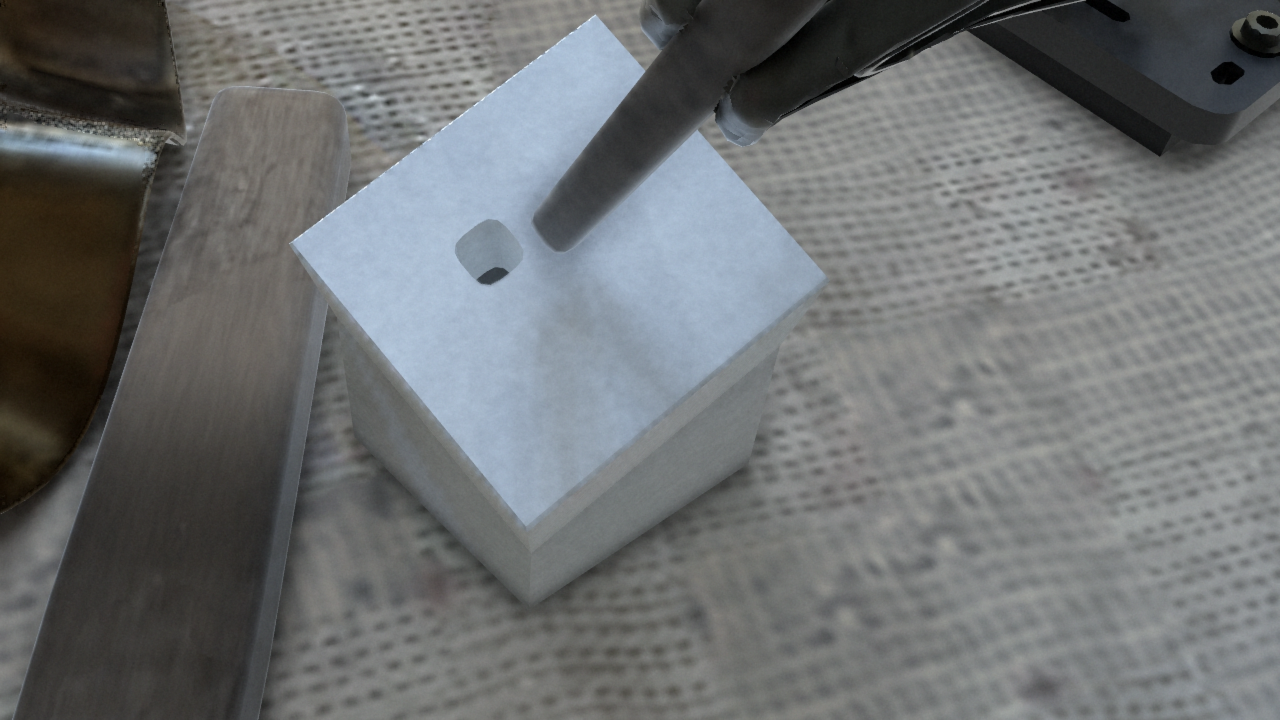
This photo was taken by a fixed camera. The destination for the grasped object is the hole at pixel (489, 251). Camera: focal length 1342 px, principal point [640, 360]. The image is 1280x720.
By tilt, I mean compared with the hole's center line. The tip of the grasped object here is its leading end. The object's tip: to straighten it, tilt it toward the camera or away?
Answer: Toward, by 5°.
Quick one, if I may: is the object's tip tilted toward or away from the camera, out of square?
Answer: Away
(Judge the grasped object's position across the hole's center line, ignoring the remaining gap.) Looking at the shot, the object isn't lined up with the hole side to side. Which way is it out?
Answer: Right
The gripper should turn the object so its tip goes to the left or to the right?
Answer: So the tip goes to the right.
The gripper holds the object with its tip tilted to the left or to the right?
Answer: The tip is tilted to the left.
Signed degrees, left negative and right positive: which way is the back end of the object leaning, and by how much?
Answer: +11°
